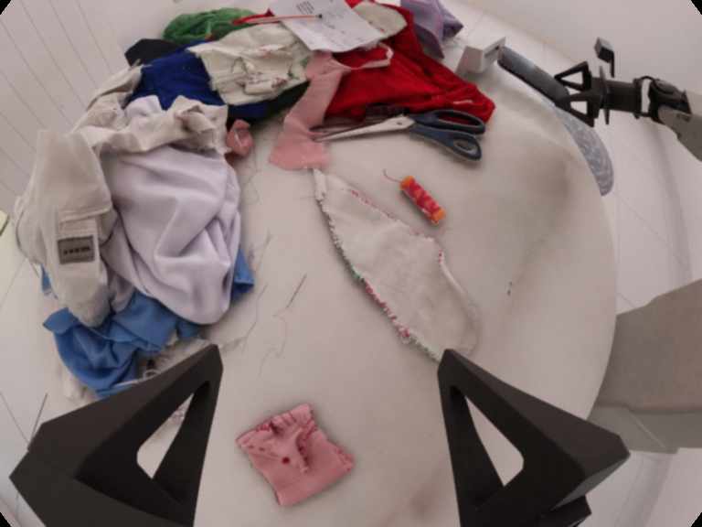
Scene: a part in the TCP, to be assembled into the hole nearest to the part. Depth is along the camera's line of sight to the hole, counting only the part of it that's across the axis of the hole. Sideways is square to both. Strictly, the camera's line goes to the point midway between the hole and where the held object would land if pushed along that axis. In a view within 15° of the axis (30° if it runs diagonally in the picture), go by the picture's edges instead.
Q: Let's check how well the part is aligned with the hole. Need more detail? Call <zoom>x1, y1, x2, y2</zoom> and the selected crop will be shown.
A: <zoom>480, 0, 610, 130</zoom>
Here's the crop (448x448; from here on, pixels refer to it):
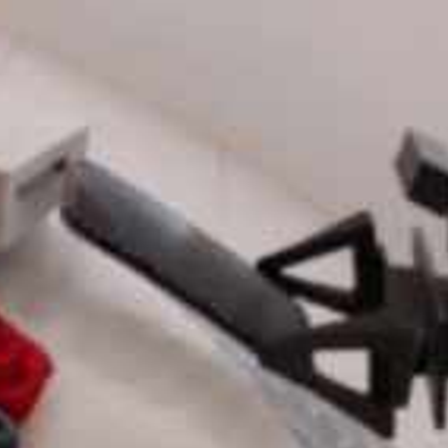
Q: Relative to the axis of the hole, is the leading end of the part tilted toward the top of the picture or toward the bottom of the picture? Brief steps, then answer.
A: Leading end at (65, 186)
50 mm back along its center line: (147, 236)
If it were straight, that would be at (156, 218)
The difference has a component of 20.2 px toward the bottom of the picture
At about 1.78 px/mm, that's 20.2 / 1.78 = 11.3 mm
Its back end leans asin(11.3 / 50) = 13° that way, so its leading end points toward the top of the picture
So: up
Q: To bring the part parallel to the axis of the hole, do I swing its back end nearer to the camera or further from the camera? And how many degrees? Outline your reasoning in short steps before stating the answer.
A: If it were straight, the part would be seen about 76° from end-on
It's seen about 98° from end-on
Its back end leans 98 - 76 = 22° further from the camera, so its leading end points nearer to the camera
So: nearer, 22°
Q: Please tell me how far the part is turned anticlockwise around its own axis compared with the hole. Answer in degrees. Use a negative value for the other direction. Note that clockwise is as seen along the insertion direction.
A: +6
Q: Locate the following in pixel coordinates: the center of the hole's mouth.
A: (42, 179)
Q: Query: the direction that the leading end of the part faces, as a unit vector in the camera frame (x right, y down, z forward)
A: [-0.90, -0.43, -0.01]
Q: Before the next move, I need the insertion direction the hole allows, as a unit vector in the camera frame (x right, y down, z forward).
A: [-0.76, -0.51, 0.41]
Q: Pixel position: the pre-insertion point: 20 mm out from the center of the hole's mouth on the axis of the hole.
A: (77, 190)
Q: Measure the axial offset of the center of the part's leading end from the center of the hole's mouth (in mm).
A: 13.2 mm
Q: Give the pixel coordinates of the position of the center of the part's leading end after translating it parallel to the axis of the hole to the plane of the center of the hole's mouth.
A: (41, 178)
